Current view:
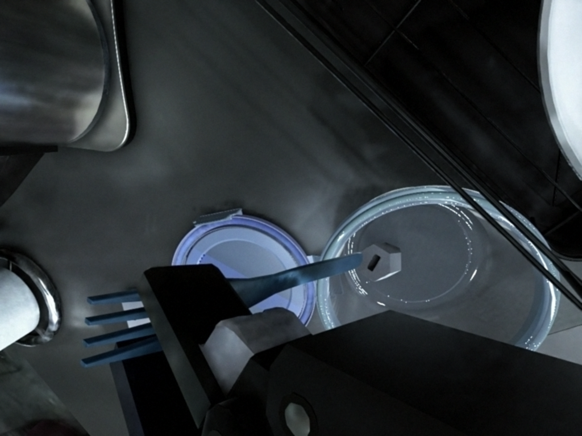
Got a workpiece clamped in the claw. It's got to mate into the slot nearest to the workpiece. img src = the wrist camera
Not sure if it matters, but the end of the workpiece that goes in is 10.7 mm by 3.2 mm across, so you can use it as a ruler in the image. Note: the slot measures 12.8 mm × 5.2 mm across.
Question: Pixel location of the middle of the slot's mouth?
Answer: (373, 262)
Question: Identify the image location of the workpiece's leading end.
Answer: (361, 258)
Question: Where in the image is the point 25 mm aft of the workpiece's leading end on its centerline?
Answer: (345, 262)
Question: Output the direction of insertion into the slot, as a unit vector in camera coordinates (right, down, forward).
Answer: [0.53, 0.07, 0.84]
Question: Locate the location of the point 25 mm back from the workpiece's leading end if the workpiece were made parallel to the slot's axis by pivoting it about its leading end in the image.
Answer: (346, 260)
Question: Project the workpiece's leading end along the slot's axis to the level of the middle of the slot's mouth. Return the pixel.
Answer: (372, 257)
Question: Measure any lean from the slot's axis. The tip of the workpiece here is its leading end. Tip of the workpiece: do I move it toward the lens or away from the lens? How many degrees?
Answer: Away from the lens, 2°
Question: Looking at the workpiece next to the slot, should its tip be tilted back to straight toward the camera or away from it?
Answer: Its tip should be tilted back away from the camera.
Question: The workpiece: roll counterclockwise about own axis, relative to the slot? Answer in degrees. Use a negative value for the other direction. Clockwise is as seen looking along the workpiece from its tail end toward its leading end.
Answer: +15
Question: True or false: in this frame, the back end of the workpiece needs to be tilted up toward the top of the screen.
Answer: True
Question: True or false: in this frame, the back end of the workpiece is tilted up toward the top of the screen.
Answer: False
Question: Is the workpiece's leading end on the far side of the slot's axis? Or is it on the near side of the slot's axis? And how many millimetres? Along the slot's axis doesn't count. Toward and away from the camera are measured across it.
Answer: 0.5 mm to the far side
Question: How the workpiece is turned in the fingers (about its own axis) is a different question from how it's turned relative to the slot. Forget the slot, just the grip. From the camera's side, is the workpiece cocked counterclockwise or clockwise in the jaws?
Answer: counterclockwise
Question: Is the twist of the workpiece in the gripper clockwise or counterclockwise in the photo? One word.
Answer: counterclockwise
